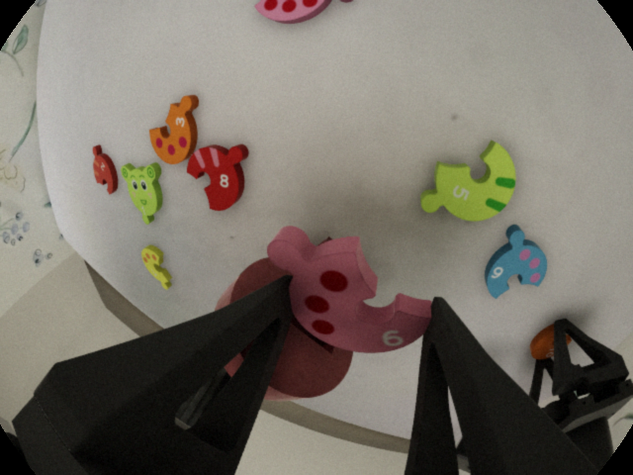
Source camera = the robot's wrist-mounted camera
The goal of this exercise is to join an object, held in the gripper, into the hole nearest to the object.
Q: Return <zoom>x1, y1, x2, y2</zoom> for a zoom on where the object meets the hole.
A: <zoom>190, 190, 440, 440</zoom>
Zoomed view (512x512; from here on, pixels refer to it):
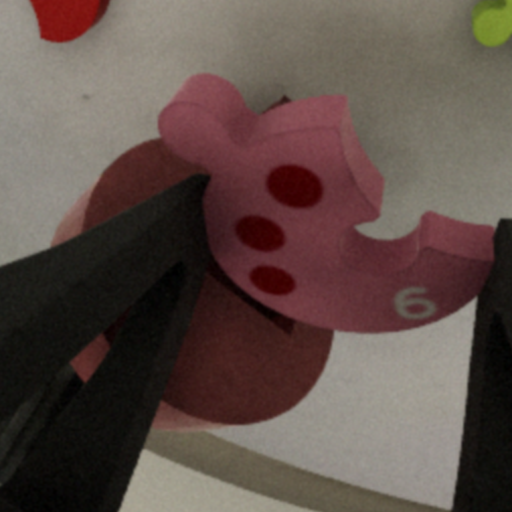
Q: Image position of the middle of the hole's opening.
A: (228, 269)
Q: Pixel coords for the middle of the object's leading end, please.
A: (256, 280)
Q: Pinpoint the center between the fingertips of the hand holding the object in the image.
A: (351, 225)
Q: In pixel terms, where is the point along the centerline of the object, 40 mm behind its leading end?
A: (424, 192)
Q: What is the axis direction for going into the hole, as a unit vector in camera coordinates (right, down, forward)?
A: [-0.63, 0.54, 0.55]
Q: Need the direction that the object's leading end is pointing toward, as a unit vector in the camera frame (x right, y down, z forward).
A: [-0.63, 0.53, 0.56]
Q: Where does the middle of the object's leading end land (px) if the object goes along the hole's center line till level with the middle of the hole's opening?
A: (208, 302)
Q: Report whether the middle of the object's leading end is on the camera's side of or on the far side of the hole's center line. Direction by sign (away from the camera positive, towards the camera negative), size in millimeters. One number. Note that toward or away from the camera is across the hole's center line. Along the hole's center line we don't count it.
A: -9.9
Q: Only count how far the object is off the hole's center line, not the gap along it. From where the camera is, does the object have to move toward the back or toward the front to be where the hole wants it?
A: back
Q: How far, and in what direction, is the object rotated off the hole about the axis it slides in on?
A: 2 degrees counterclockwise
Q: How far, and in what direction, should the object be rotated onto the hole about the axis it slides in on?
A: 2 degrees clockwise
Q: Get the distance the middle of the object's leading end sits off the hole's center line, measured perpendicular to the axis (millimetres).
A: 10.9 mm
